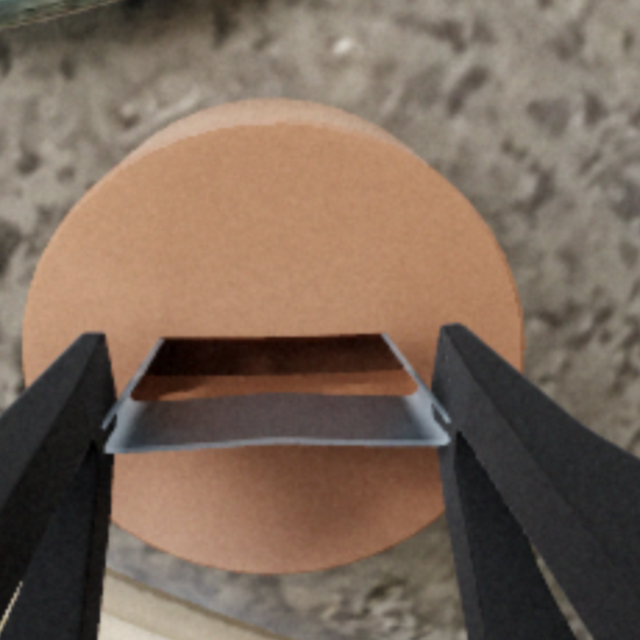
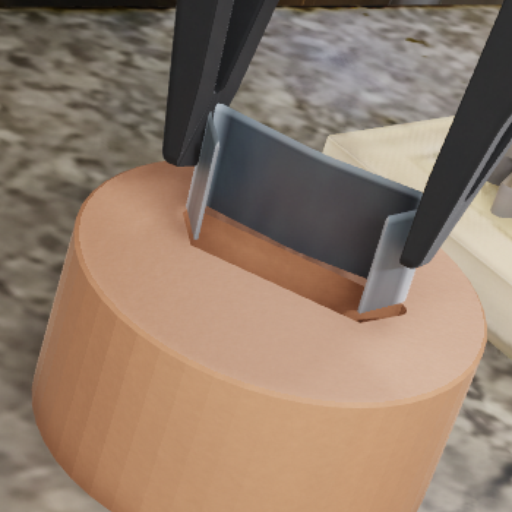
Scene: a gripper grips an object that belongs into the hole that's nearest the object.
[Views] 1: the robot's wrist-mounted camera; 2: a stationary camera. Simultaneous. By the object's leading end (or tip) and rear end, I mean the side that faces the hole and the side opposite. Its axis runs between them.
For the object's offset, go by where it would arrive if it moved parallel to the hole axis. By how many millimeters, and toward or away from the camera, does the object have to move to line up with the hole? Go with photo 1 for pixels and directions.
1.8 mm away from the camera.
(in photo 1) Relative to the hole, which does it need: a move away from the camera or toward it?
away
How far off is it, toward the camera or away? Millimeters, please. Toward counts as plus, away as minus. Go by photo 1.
+1.8 mm
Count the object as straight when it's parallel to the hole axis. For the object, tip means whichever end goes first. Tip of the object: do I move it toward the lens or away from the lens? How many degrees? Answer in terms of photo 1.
Toward the lens, 9°
